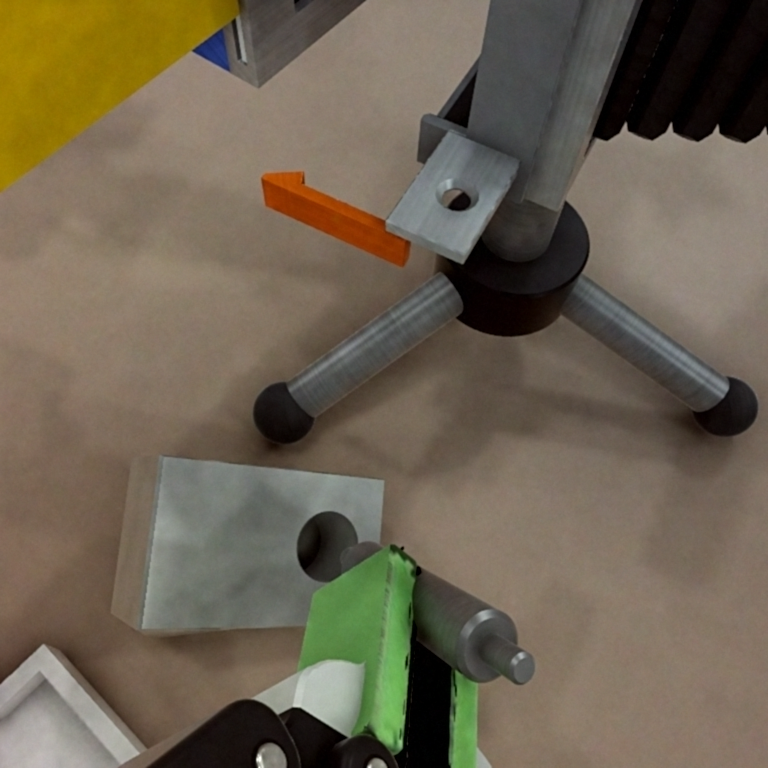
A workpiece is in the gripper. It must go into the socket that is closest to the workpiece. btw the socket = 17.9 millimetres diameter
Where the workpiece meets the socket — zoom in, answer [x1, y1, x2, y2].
[210, 450, 490, 730]
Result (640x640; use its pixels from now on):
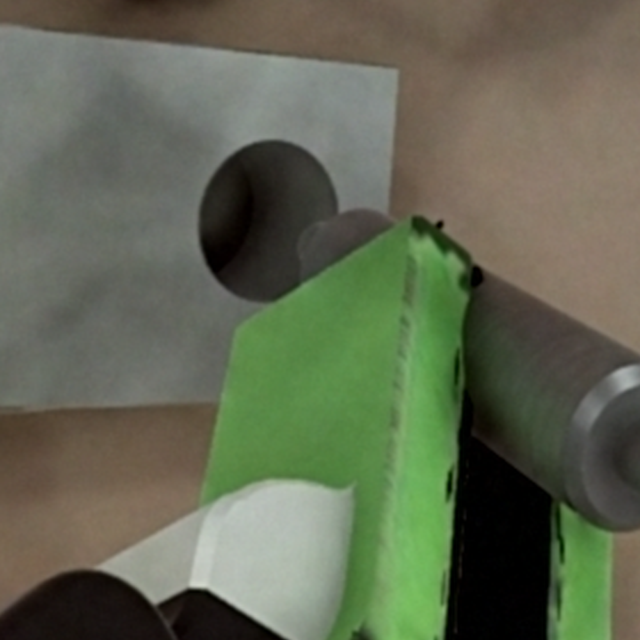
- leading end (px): (318, 244)
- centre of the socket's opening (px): (270, 220)
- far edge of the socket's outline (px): (337, 231)
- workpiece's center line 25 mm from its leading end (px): (424, 312)
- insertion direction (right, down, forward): [-0.54, 0.11, 0.83]
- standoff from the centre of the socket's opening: 15 mm
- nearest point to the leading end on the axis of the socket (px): (338, 231)
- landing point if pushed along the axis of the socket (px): (250, 232)
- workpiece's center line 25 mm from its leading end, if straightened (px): (456, 268)

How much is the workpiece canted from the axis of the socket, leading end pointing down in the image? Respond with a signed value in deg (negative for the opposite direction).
-10

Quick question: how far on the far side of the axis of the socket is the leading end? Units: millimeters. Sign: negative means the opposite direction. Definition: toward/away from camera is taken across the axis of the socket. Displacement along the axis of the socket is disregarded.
-2

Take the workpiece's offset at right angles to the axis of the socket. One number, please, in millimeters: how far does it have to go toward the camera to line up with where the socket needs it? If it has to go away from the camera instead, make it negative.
-2 mm

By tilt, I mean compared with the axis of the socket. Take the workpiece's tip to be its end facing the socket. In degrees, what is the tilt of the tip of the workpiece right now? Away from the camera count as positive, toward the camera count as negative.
+6°

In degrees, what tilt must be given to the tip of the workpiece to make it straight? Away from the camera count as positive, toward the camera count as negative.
-6°

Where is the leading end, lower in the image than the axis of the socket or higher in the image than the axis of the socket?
lower

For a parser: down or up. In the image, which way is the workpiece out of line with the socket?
down
